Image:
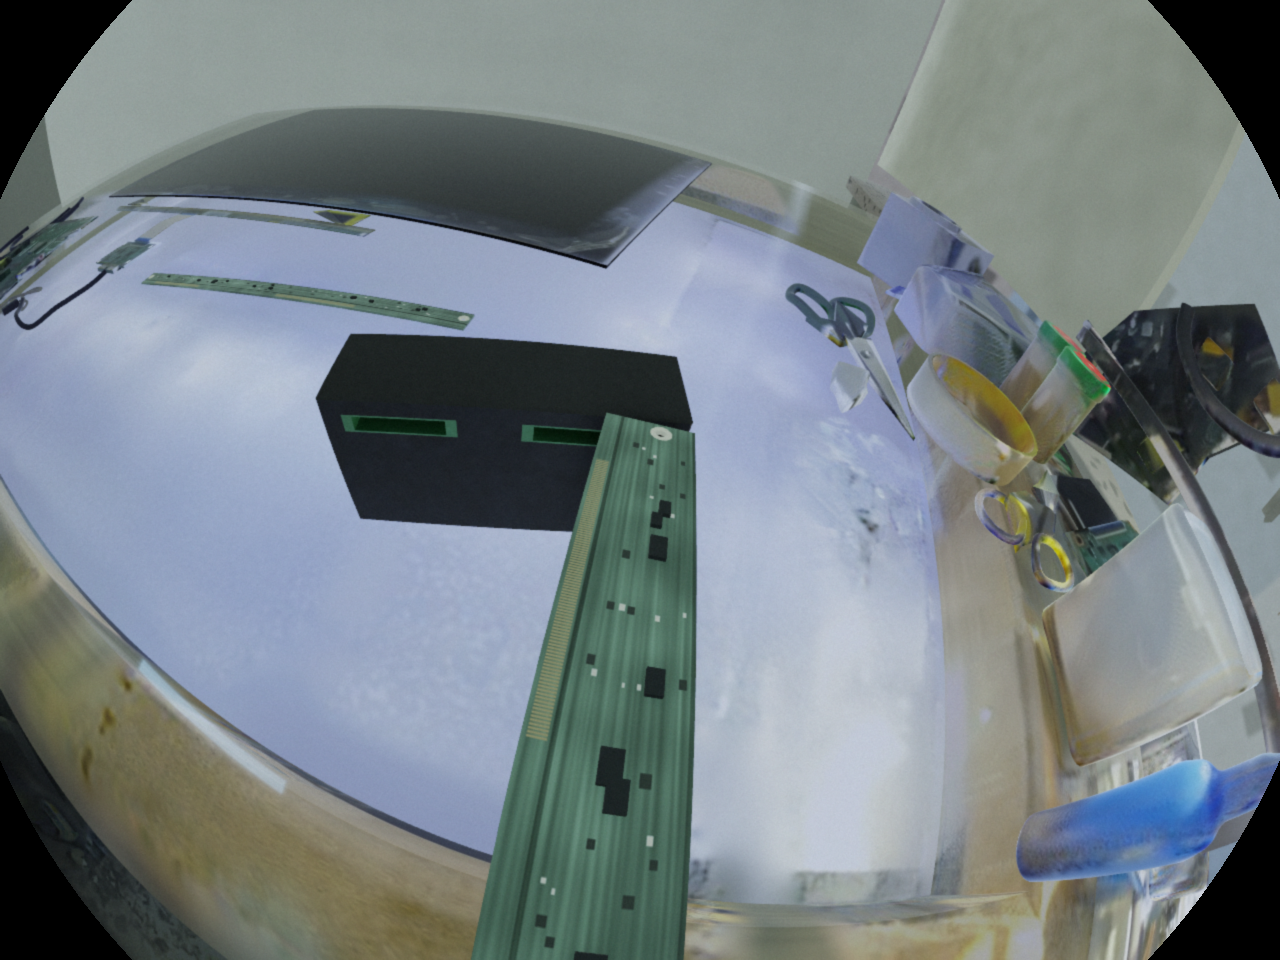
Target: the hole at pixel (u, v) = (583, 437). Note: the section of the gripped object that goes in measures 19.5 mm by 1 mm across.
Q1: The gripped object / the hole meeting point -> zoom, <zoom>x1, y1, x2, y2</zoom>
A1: <zoom>490, 280, 890, 680</zoom>
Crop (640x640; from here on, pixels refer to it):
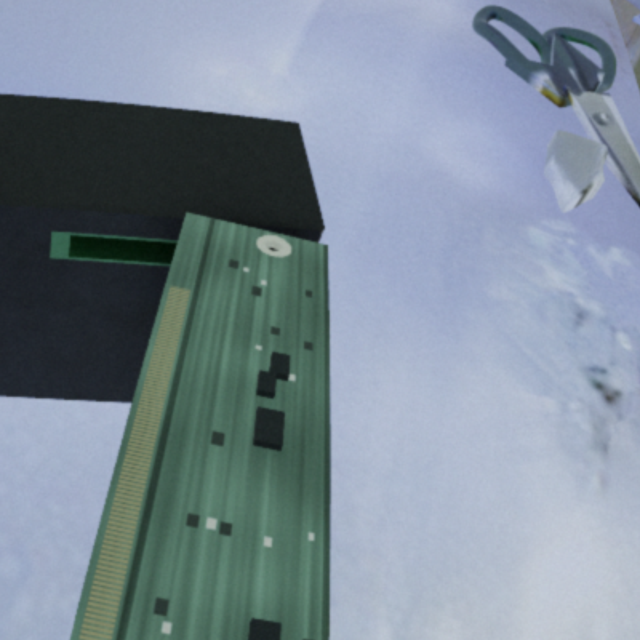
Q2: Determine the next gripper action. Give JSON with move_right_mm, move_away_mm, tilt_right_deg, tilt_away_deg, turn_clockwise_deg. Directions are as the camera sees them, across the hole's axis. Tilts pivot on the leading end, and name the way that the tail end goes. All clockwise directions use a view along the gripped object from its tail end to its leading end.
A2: {"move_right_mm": -14.9, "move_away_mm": 5.8, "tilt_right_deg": 10, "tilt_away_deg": 15, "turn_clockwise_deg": 0}
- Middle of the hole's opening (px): (149, 251)
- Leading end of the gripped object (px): (256, 231)
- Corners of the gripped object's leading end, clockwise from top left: (186, 211), (328, 244), (325, 251), (185, 218)
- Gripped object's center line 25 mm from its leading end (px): (241, 349)
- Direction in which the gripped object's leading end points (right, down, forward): [0.08, -0.60, 0.80]
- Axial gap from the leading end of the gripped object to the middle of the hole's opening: 3.6 mm
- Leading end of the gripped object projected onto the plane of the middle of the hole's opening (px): (253, 213)
